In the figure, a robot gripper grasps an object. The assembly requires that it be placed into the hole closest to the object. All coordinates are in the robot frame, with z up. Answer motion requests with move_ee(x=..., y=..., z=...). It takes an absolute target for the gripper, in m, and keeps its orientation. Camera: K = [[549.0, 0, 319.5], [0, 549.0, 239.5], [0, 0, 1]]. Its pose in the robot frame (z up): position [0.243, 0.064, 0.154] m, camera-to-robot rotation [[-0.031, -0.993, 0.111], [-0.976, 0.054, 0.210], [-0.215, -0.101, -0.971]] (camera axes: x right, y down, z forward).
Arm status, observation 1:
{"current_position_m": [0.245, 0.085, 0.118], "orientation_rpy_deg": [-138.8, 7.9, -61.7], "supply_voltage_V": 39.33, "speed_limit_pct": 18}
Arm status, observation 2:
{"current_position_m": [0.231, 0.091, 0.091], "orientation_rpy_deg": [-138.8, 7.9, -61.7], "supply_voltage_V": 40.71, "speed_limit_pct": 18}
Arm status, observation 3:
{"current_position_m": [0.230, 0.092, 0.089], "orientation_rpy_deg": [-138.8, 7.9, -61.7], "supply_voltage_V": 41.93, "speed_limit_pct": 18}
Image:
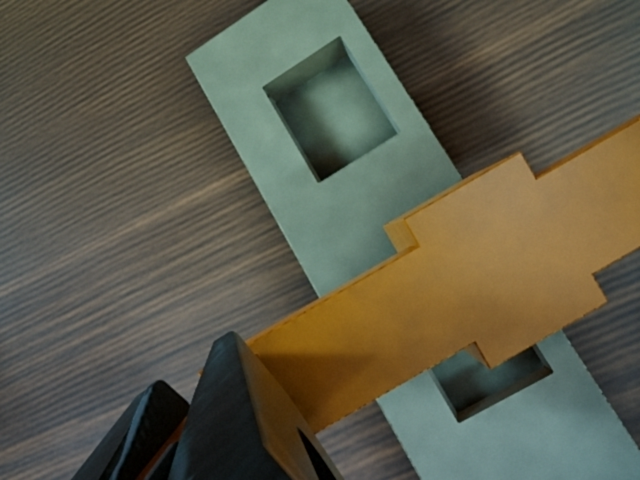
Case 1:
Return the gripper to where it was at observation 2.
move_ee(x=0.231, y=0.091, z=0.091)
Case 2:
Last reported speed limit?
18%
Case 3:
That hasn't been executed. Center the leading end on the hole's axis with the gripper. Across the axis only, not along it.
move_ee(x=0.212, y=0.091, z=0.089)
